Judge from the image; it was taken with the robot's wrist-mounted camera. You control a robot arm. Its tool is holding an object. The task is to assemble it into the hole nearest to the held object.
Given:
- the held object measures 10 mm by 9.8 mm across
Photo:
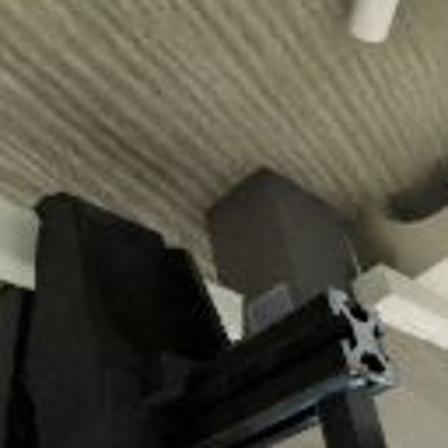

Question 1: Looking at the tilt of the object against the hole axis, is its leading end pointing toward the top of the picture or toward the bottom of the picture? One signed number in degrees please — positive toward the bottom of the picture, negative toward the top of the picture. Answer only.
1

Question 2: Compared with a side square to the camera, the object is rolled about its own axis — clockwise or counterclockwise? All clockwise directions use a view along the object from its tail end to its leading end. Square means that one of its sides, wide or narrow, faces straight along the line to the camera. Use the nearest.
Counterclockwise

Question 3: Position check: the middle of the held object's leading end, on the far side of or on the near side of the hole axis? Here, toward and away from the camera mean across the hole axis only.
Near side

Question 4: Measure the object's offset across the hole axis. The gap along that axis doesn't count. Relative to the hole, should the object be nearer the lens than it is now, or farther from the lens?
Farther

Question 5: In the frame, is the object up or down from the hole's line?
It's down from the line in the frame.

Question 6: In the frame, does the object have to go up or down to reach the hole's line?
It has to go up in the frame.

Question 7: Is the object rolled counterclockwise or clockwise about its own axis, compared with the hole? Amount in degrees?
Clockwise, 15°

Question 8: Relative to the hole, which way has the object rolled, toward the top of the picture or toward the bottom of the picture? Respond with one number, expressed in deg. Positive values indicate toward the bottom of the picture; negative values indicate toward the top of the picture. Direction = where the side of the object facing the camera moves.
15

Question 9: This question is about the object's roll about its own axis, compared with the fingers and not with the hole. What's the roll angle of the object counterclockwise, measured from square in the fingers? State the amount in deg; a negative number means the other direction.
-14

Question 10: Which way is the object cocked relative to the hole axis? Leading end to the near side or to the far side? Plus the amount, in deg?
Near side, 1°

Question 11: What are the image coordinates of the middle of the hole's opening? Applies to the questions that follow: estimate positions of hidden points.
[270, 317]

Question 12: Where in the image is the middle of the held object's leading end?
[226, 321]

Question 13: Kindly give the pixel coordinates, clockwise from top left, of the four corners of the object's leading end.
[211, 304], [243, 293], [243, 338], [210, 347]

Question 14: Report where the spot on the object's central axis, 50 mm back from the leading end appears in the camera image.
[19, 246]

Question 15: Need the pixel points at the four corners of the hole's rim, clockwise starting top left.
[249, 308], [283, 285], [294, 327], [258, 349]

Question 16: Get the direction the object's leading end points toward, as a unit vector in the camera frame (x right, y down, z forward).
[0.71, 0.33, 0.62]

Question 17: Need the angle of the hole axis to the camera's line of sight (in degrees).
44°

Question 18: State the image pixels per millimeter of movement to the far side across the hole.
3.1

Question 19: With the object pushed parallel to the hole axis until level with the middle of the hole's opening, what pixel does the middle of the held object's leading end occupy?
[274, 336]

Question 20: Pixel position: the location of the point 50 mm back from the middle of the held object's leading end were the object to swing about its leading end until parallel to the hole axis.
[19, 250]
